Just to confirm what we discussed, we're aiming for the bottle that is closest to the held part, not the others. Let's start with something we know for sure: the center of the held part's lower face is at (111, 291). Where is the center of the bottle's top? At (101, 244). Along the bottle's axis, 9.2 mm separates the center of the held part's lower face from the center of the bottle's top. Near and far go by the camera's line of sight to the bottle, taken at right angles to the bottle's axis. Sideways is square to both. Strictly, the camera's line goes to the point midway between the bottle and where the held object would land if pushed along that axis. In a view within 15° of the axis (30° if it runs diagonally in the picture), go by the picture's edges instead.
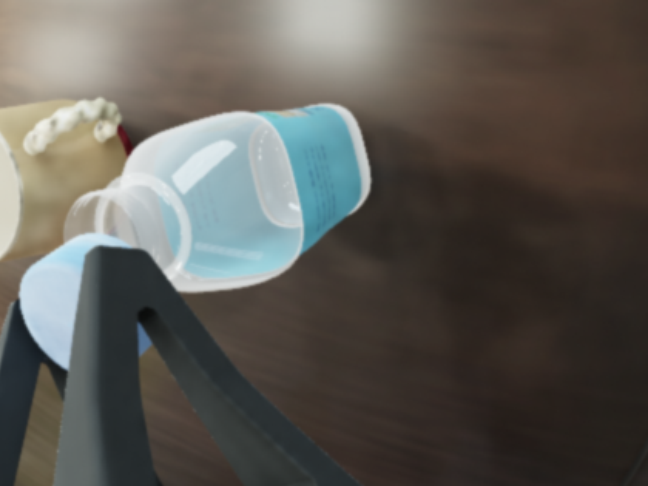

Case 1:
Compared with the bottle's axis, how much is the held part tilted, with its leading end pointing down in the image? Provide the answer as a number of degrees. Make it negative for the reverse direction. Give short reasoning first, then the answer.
Leading end at (111, 291)
10 mm back along its center line: (85, 312)
If it were straight, that would be at (82, 303)
The difference has a component of 9.4 px down in the image
At about 4.47 px/mm, that's 9.4 / 4.47 = 2.1 mm
Its rear end leans asin(2.1 / 10) = 12° that way, so its leading end points up in the image
So: -12

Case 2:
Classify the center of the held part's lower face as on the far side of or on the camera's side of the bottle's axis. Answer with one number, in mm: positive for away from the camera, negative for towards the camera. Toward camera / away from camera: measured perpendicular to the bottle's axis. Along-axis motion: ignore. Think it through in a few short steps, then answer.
Leading end at (111, 291), bottle at (101, 244)
Gap along the axis ≈ 9.2 mm
Pushed straight on, it lands at (135, 281)
Its miss has a component of 18.0 px towards the camera
Scale that way ≈ 3.02 px/mm
Offset = 18.0 / 3.02 = 6.0 mm
So: -6.0

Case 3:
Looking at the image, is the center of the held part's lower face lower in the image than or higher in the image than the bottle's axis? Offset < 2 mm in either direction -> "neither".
lower
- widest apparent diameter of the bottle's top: 105 px
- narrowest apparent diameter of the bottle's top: 78 px
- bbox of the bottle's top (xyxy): [62, 192, 145, 295]
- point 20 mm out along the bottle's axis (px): (44, 262)
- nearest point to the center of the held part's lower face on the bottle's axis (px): (76, 252)
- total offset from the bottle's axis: 13.1 mm
